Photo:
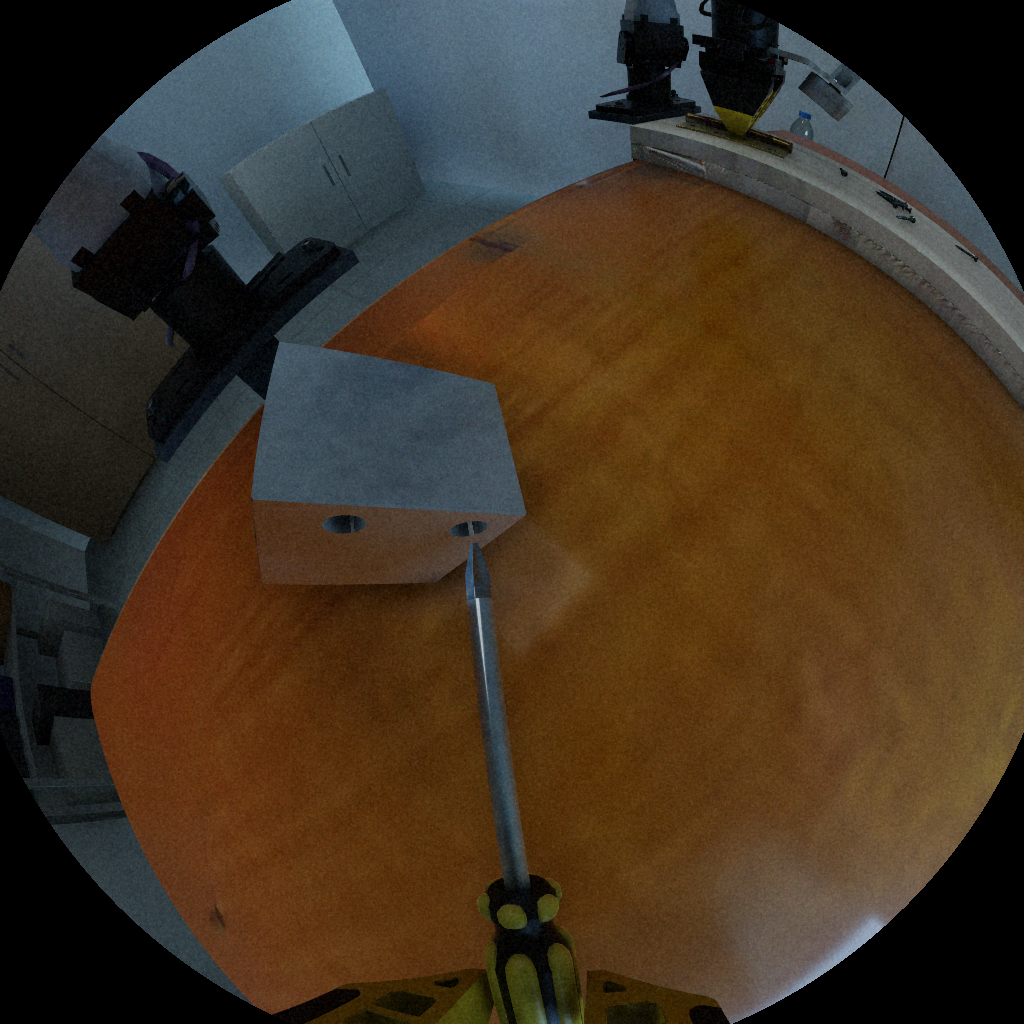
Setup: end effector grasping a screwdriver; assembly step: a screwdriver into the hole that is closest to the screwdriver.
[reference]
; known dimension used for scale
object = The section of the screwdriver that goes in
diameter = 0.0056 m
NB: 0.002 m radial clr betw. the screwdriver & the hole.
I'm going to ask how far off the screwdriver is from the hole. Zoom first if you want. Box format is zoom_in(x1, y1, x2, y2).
zoom_in(410, 420, 650, 660)
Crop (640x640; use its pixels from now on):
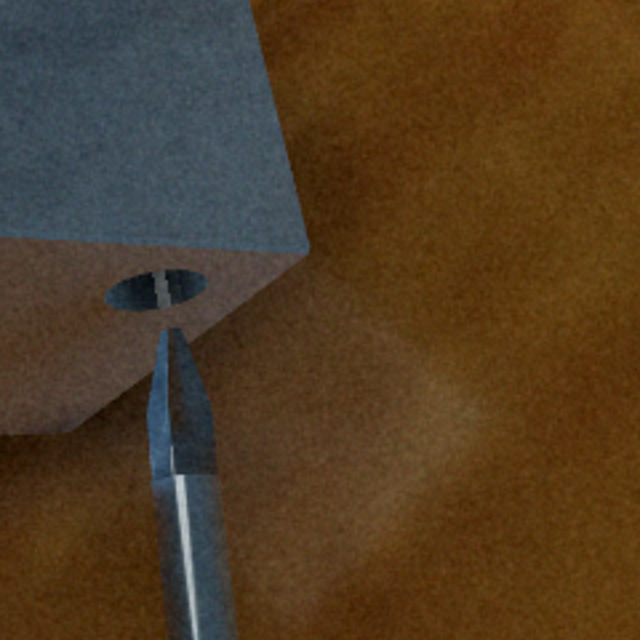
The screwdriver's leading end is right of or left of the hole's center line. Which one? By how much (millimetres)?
Right, 0.7 mm
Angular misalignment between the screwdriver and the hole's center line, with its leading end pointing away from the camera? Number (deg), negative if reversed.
0
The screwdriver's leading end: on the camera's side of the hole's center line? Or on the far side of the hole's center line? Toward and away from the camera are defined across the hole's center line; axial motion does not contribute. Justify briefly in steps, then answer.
Leading end at x=170, y=329, hole at x=156, y=291
Gap along the axis ≈ 5.7 mm
Pushed straight in, it lands at x=159, y=268
Its miss has a component of 21.6 px towards the camera
Scale that way ≈ 4.12 px/mm
Offset = 21.6 / 4.12 = 5.2 mm
Answer: Camera's side
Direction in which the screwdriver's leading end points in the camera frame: [-0.12, -0.92, 0.38]
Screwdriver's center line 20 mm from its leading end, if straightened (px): x=216, y=563
